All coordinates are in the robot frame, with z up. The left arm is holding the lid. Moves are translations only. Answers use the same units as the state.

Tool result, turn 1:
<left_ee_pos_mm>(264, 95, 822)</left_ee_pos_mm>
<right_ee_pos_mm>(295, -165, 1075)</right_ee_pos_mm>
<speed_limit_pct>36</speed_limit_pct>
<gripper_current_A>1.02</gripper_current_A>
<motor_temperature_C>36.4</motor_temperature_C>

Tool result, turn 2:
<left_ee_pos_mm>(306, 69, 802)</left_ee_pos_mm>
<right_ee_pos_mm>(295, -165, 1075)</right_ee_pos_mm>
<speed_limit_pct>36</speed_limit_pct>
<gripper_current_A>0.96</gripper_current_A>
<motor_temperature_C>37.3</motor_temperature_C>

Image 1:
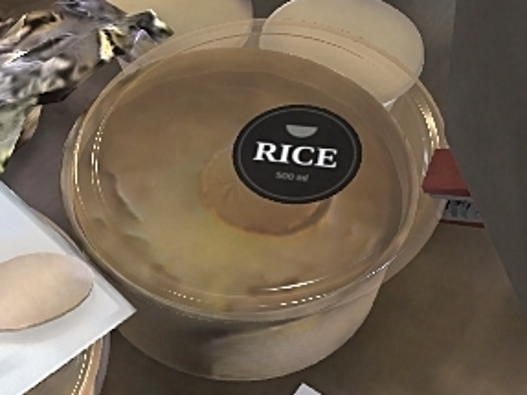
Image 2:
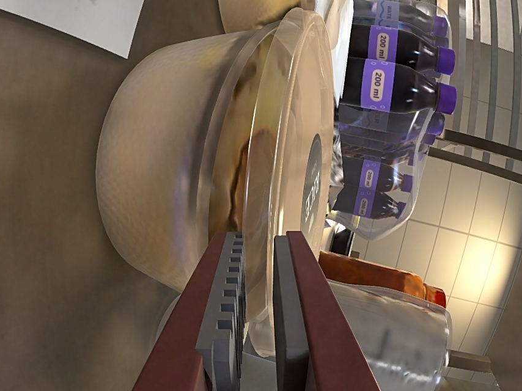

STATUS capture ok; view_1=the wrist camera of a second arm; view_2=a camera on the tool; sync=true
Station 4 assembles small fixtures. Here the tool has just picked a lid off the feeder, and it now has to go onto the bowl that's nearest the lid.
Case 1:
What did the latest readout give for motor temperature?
37.3 C
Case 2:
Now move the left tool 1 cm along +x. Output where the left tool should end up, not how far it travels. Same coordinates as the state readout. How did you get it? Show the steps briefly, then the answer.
Now at (306, 69, 802)
Move by (10, 0, 0)
x: 306 + 10 = 316
y: 69 + 0 = 69
z: 802 + 0 = 802
So: (316, 69, 802)
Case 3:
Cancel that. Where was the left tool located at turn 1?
(264, 95, 822)
